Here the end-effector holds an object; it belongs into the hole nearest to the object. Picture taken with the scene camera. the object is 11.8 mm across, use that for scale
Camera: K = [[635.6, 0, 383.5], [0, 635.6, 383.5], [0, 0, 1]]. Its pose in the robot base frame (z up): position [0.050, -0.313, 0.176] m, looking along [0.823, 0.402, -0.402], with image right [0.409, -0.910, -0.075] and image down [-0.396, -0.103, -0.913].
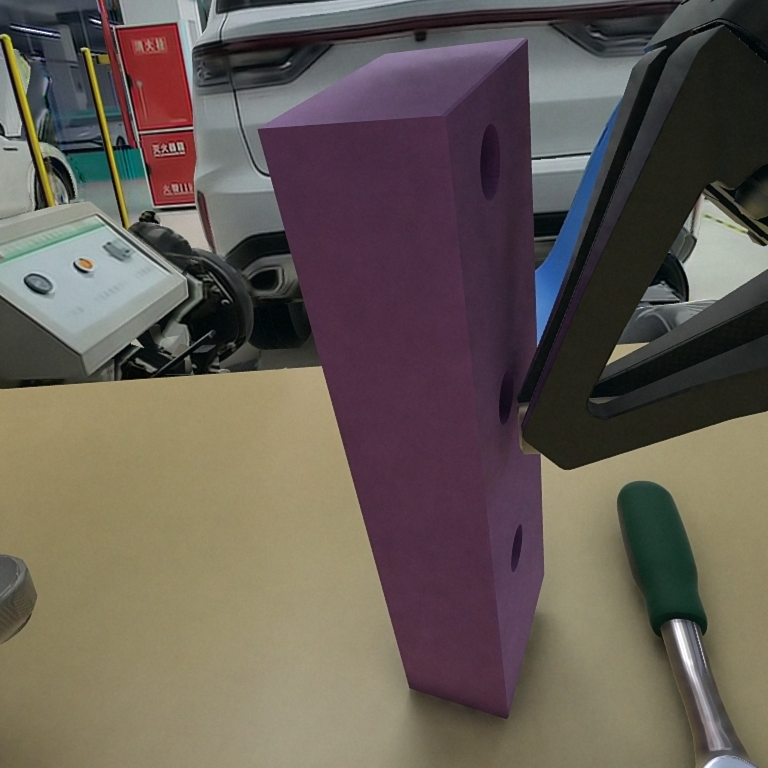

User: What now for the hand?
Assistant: Swing the object's rear end 11 degrees down in the image and 9 degrees towards the camera, pivoting on its leading end. Move the object 7.0 mm up in the image and 3.2 mm towards the camera. Then guide it straight in.
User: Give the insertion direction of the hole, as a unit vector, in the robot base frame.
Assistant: [0.00, 1.00, 0.00]
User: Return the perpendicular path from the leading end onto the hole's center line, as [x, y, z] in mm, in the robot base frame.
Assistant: [0.4, 0.0, 7.7]
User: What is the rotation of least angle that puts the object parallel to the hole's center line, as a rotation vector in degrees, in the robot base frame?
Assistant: [5, 0, -13]
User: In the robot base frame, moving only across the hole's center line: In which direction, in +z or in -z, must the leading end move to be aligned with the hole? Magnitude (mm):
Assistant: +z, 7.7 mm
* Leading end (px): [519, 428]
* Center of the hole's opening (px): [506, 396]
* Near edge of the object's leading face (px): [518, 428]
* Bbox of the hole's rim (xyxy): [499, 367, 513, 425]
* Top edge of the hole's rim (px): [509, 367]
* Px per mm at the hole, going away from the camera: 1.0
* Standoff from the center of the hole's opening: 3.1 mm
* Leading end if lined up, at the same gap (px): [520, 398]
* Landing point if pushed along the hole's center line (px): [506, 427]
